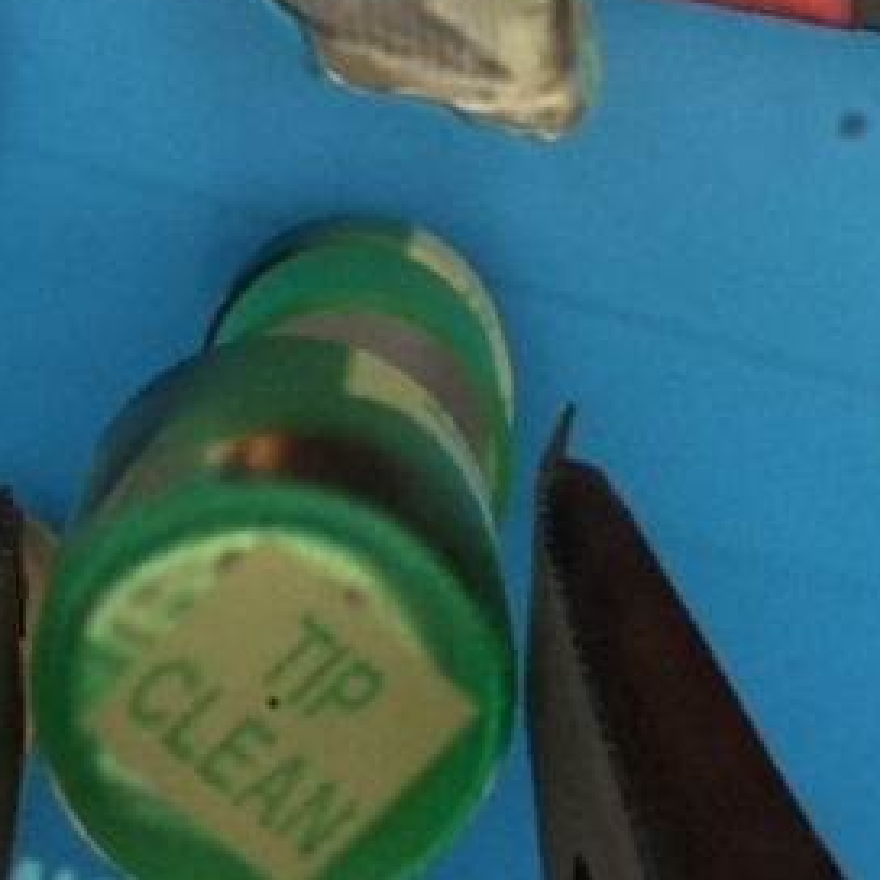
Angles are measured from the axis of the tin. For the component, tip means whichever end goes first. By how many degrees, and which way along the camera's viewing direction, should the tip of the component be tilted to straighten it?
4° away from the camera
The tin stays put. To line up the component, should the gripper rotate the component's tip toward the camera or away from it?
Rotate the tip 4° away from the camera.
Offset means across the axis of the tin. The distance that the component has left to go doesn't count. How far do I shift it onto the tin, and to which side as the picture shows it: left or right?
4.2 mm to the right
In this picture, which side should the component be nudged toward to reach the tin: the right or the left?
It should be nudged toward the right.
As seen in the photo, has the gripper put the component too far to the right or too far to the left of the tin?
It has put it too far to the left.
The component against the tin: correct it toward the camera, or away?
toward the camera
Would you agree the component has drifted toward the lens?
No
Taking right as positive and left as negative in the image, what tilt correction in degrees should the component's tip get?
3°
